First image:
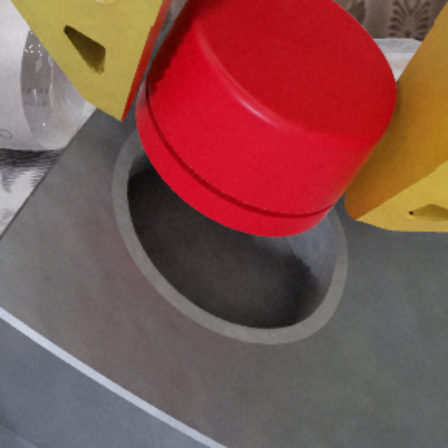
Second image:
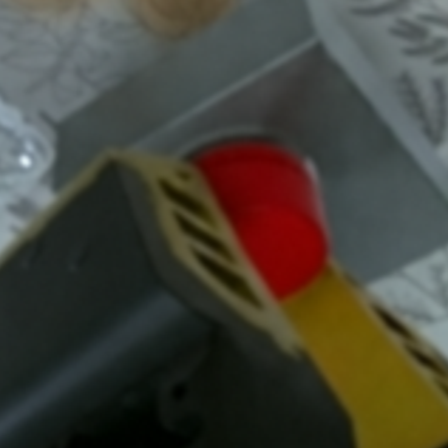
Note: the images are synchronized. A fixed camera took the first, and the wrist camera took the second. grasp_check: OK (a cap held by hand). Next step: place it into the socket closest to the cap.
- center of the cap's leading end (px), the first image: [240, 141]
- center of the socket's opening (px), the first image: [237, 218]
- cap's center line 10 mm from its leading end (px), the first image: [275, 86]
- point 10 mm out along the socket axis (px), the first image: [272, 173]
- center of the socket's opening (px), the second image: [241, 189]
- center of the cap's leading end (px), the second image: [242, 199]
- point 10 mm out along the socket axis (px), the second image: [246, 225]
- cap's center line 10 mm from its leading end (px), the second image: [247, 236]
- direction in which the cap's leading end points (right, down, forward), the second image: [-0.14, -0.62, 0.77]
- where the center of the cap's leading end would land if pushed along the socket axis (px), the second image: [238, 169]
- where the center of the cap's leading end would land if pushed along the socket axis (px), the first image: [211, 181]
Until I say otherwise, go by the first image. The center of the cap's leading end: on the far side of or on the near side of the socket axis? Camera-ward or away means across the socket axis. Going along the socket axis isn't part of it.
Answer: far side
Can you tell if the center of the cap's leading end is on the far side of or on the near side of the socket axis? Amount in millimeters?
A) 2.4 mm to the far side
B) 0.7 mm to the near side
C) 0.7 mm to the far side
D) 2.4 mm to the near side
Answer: A
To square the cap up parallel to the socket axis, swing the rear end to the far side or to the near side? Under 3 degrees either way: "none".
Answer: none
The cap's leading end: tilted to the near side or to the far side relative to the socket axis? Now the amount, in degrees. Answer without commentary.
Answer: 1 degree to the near side
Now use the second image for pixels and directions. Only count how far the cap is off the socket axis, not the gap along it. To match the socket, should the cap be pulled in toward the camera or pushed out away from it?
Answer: Pushed out
